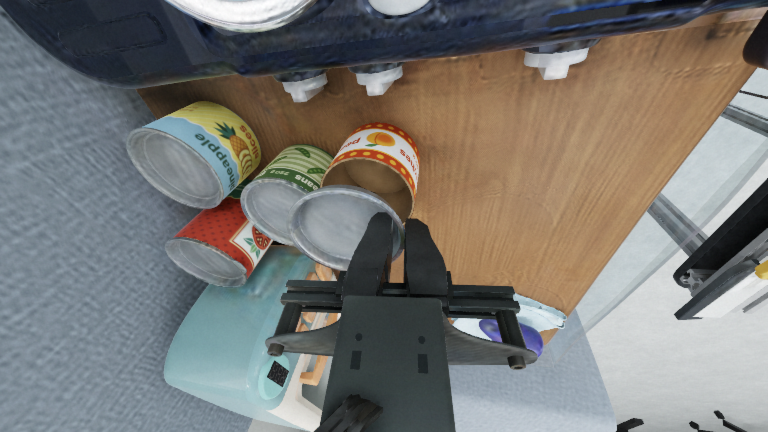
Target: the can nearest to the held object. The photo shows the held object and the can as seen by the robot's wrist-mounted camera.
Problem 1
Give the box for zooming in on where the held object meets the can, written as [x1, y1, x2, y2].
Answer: [260, 100, 460, 300]
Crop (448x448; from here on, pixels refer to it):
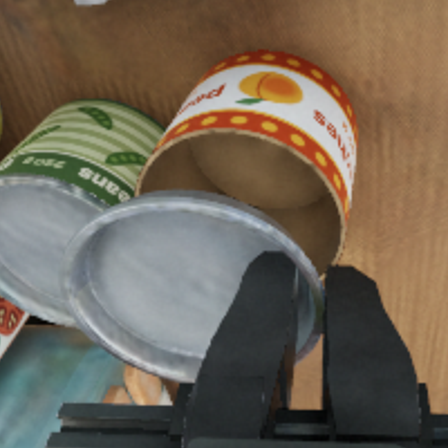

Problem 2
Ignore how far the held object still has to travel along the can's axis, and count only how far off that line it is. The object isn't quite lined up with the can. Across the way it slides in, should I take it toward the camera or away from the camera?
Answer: away

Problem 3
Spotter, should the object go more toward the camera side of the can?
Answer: No
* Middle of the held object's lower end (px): [199, 283]
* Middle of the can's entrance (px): [238, 224]
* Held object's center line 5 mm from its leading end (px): [195, 296]
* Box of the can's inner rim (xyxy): [139, 132, 340, 297]
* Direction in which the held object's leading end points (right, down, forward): [0.09, -0.68, 0.73]
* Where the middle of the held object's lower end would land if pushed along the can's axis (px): [227, 213]
